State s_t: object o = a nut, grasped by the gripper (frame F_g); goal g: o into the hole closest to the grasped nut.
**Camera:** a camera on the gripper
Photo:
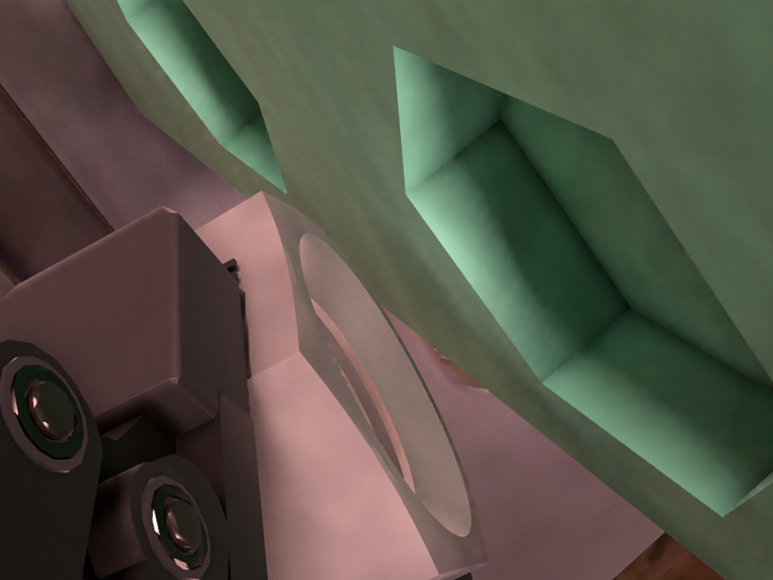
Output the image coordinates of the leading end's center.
(389, 380)
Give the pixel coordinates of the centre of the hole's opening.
(567, 294)
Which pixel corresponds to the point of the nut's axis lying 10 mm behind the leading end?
(288, 434)
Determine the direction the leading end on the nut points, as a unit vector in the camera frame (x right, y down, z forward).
[0.85, -0.47, -0.22]
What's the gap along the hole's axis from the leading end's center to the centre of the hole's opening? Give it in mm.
12.2 mm
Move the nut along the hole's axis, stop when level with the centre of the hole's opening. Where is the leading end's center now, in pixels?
(497, 291)
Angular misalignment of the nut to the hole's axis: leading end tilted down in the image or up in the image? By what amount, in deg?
down, 12°
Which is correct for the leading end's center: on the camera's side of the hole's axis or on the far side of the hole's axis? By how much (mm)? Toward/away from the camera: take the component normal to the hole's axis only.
far side, 12.9 mm
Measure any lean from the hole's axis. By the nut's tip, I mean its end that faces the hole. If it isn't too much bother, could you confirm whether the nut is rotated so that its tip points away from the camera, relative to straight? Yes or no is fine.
No
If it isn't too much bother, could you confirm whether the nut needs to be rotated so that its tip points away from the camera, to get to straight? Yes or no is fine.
Yes
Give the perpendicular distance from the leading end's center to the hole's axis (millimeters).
13.5 mm
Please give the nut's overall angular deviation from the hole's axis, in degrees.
23°
